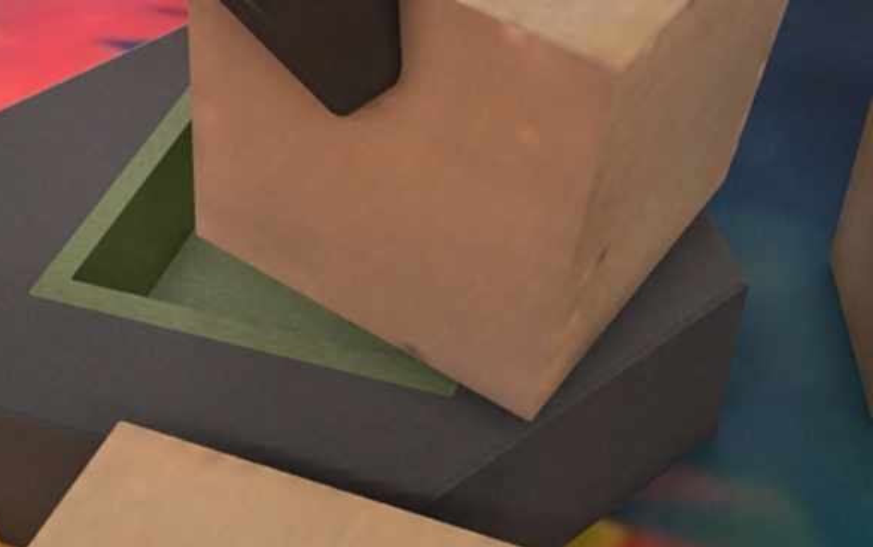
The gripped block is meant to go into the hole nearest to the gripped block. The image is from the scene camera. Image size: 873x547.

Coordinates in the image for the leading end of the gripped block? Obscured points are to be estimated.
(467, 207)
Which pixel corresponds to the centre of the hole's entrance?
(319, 194)
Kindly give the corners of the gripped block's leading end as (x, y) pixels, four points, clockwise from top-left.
(194, 235), (418, 40), (724, 181), (529, 424)
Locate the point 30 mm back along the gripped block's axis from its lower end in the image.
(494, 45)
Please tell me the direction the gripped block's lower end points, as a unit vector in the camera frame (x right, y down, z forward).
[-0.03, 0.65, 0.76]
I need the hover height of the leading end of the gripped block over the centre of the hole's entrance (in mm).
5 mm
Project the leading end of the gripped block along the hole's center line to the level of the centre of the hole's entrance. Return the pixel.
(466, 232)
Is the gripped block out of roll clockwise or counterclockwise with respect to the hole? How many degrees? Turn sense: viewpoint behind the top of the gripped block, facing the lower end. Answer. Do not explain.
clockwise, 14°
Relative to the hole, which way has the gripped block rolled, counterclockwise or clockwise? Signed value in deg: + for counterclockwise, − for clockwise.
-14
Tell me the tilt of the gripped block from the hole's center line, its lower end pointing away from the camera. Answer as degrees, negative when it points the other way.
4
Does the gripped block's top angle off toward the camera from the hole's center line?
yes
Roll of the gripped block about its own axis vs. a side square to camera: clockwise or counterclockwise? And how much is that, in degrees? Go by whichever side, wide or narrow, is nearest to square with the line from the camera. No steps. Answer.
clockwise, 25°
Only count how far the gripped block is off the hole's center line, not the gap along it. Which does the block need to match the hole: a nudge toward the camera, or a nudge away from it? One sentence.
It needs a nudge away from the camera.
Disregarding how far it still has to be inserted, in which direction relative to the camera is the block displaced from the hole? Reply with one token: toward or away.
toward
